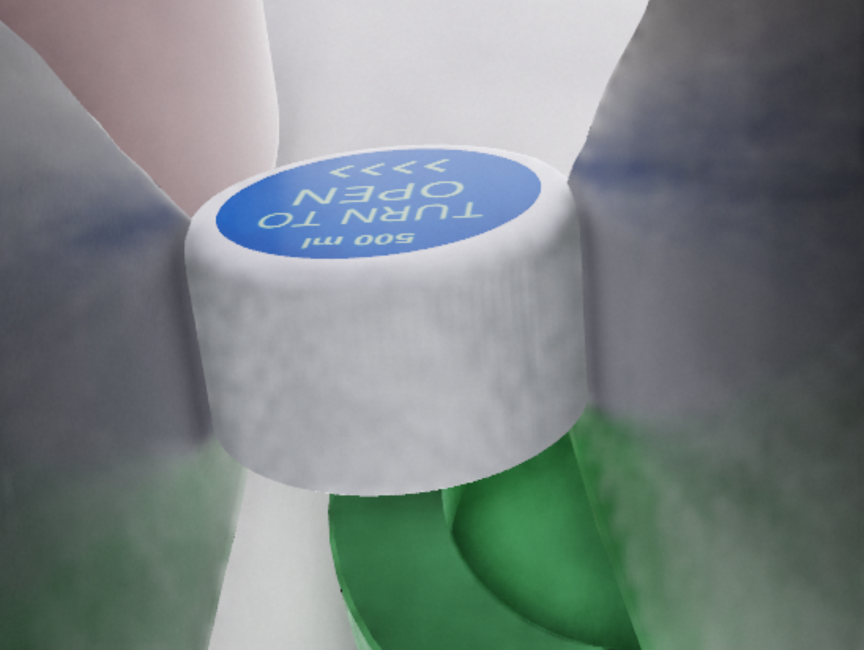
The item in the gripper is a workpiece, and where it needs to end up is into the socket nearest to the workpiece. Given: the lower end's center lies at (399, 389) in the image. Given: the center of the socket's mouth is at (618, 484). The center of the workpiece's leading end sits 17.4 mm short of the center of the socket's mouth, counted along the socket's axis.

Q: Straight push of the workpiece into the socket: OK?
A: No. Tilt the workpiece's rear end 22° toward the viewer, pivoting on its lower end. Move the workpiece 18.0 mm to the right and 2.1 mm away from the viewer. Then push it straight in.
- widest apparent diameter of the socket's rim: 366 px
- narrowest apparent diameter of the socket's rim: 296 px
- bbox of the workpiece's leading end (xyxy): [211, 310, 590, 497]
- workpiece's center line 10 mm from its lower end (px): (386, 275)
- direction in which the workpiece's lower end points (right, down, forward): [0.11, 0.92, 0.38]
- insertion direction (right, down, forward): [0.13, 0.71, 0.69]
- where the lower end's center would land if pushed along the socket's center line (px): (420, 511)
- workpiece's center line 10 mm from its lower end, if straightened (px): (384, 304)
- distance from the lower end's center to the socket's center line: 18.1 mm
